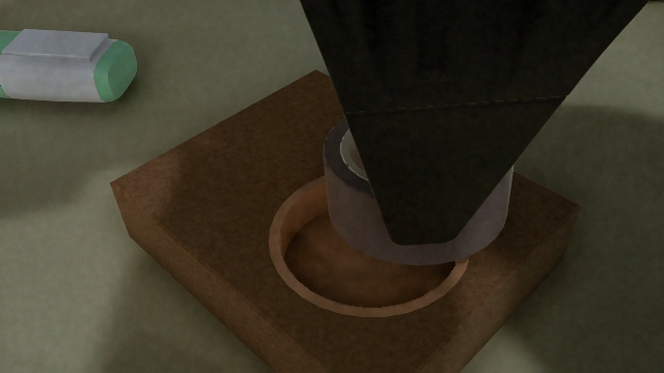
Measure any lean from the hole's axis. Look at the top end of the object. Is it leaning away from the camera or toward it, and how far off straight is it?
Away from the camera, 5 degrees
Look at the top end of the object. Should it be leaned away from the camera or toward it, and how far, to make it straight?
Toward the camera, 5 degrees
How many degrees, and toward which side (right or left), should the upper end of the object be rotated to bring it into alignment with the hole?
3° to the right
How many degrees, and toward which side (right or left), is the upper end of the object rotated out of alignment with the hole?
3° to the left
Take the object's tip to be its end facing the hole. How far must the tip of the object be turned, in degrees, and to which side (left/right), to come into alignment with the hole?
3 degrees, left
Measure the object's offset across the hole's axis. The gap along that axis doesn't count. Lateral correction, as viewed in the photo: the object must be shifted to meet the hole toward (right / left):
Left
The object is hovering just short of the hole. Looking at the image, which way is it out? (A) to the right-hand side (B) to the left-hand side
A
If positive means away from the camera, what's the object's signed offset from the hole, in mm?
+5.8 mm
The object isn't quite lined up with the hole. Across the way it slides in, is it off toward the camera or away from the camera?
away
